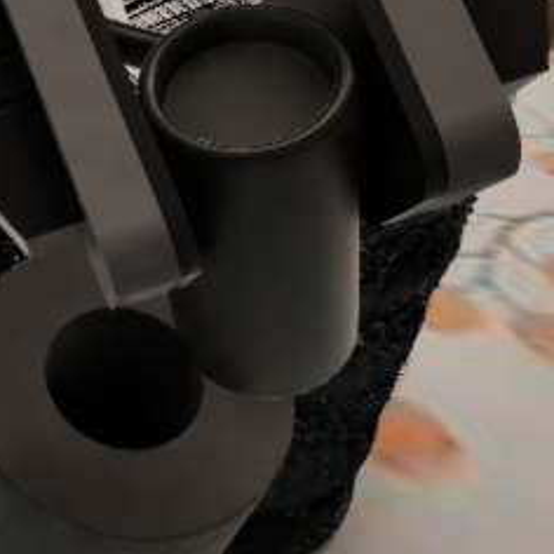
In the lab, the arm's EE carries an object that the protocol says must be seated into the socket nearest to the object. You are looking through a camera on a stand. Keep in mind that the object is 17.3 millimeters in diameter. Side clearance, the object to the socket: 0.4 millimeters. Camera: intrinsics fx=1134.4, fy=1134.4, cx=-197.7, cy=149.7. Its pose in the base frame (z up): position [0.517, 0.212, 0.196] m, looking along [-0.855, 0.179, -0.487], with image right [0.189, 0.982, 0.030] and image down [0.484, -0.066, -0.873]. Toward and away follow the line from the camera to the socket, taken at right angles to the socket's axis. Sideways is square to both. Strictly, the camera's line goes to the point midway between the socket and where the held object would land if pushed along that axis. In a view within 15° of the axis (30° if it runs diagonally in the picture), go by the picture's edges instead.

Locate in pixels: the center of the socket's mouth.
x=123, y=375
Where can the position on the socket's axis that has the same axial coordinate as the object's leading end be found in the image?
x=148, y=302
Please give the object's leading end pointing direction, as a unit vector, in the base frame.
[-0.28, 0.42, -0.86]
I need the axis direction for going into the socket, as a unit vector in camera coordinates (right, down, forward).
[0.07, 0.60, 0.80]
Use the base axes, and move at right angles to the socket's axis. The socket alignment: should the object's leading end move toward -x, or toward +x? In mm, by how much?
-x, 4.8 mm
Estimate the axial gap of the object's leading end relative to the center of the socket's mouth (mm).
17.6 mm
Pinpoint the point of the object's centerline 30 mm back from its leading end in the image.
x=248, y=148
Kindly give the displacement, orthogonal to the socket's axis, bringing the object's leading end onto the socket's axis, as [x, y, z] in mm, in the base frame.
[-4.8, -10.4, 0.0]
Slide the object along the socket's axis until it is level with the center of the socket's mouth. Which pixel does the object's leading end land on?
x=225, y=393
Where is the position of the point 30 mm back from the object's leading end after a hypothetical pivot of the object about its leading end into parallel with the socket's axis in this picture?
x=355, y=145
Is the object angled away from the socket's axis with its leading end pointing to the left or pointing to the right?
right
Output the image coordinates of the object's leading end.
x=263, y=321
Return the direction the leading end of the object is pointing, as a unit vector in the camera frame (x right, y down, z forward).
[0.34, 0.59, 0.73]
